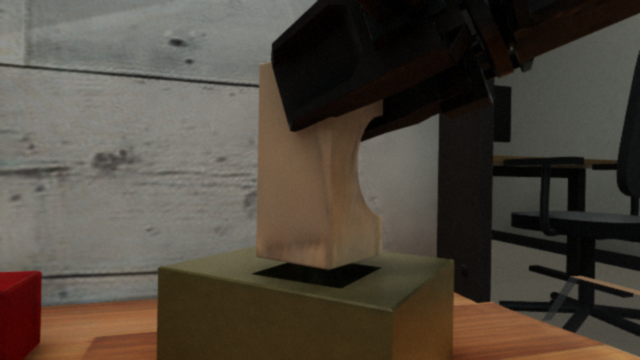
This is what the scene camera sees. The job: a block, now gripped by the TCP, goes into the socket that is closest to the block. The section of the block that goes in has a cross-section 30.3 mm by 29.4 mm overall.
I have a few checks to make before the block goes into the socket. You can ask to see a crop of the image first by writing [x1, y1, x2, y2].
[200, 90, 460, 350]
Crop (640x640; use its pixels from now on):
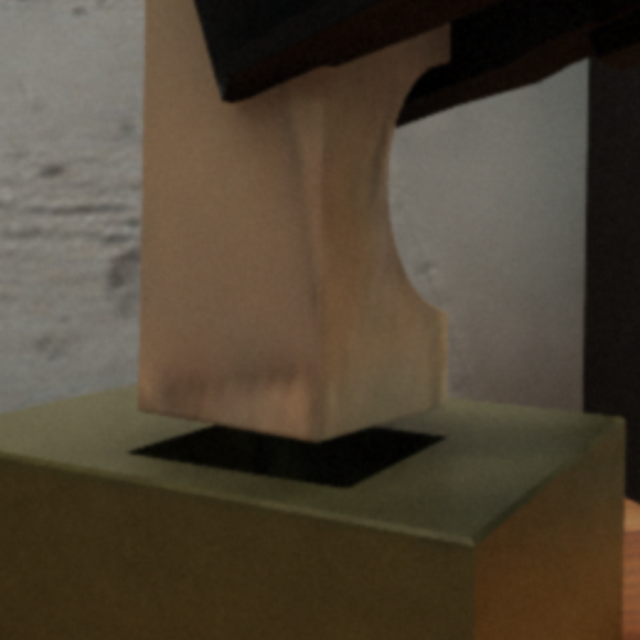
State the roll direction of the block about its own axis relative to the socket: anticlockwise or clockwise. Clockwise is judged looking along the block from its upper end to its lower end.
Clockwise
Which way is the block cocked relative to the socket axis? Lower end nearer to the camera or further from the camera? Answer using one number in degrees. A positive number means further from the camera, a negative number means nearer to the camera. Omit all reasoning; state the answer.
0
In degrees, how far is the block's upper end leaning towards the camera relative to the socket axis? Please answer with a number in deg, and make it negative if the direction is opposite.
0
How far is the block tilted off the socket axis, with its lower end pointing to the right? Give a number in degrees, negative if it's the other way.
0
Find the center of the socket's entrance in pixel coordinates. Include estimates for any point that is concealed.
[293, 444]
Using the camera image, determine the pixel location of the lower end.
[295, 409]
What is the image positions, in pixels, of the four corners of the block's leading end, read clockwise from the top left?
[136, 412], [282, 383], [448, 407], [314, 446]
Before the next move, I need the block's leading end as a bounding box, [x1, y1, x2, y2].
[136, 383, 448, 446]
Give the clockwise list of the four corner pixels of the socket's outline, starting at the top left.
[123, 452], [257, 411], [448, 436], [344, 490]
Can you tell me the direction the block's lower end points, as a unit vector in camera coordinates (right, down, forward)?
[-0.01, 1.00, 0.00]
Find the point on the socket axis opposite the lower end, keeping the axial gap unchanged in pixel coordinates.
[294, 409]
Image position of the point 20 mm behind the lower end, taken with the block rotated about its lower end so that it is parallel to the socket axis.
[298, 260]
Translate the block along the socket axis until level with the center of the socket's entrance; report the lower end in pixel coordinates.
[294, 444]
